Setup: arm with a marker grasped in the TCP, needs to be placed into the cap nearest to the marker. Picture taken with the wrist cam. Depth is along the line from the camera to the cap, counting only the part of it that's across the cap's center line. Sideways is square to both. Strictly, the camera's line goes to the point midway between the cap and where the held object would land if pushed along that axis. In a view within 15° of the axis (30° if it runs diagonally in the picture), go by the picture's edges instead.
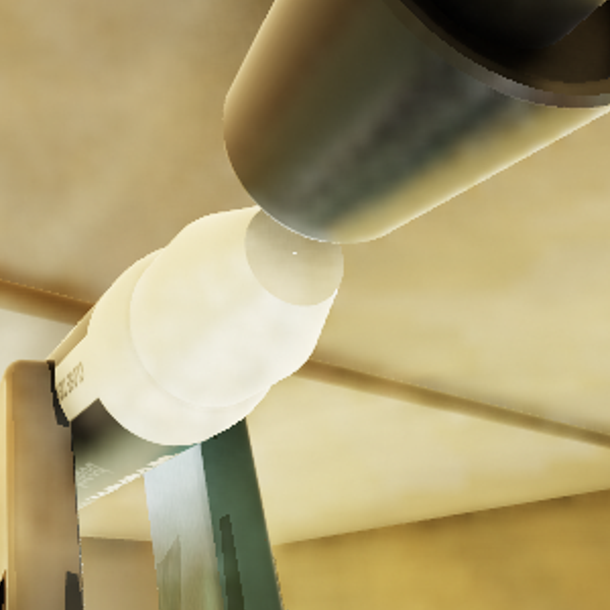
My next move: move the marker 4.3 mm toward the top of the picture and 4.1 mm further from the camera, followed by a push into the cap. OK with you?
Yes. It's already straight, so go ahead.
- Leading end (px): (294, 252)
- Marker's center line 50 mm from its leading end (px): (111, 400)
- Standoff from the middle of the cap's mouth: 6.2 mm
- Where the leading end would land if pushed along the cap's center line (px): (330, 221)
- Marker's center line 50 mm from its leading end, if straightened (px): (123, 400)
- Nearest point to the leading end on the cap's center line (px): (287, 179)
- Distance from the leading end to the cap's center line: 5.9 mm
